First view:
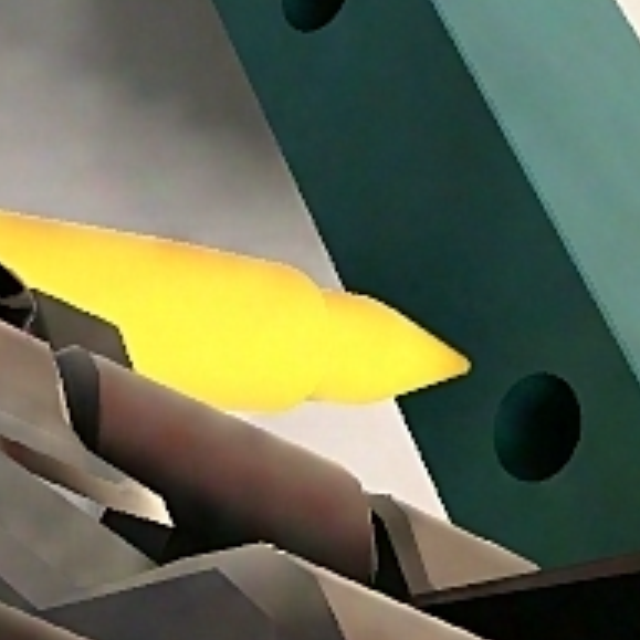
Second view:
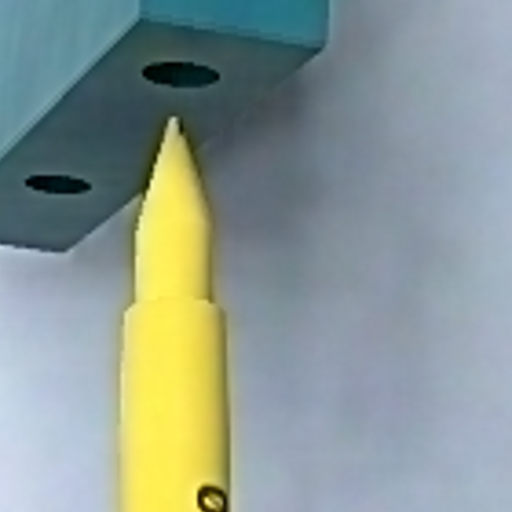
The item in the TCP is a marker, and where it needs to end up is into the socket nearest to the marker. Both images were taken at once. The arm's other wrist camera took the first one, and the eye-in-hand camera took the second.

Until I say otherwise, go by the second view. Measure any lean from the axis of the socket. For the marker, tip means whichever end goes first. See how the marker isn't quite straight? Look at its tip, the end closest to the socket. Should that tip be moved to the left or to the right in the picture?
Right
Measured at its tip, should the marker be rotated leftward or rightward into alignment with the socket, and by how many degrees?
Rightward, 3°
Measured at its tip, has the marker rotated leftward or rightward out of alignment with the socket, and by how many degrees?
Leftward, 3°
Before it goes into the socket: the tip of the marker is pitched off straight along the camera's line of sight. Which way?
Away from the lens
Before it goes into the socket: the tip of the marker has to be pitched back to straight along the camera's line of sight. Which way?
Toward the lens
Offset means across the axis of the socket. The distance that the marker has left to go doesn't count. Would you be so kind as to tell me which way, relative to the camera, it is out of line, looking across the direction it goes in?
Away from the camera
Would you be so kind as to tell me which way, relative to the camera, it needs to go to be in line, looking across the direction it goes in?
Toward the camera
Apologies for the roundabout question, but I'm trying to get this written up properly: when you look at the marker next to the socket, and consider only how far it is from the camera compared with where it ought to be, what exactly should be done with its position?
Move it closer to the camera
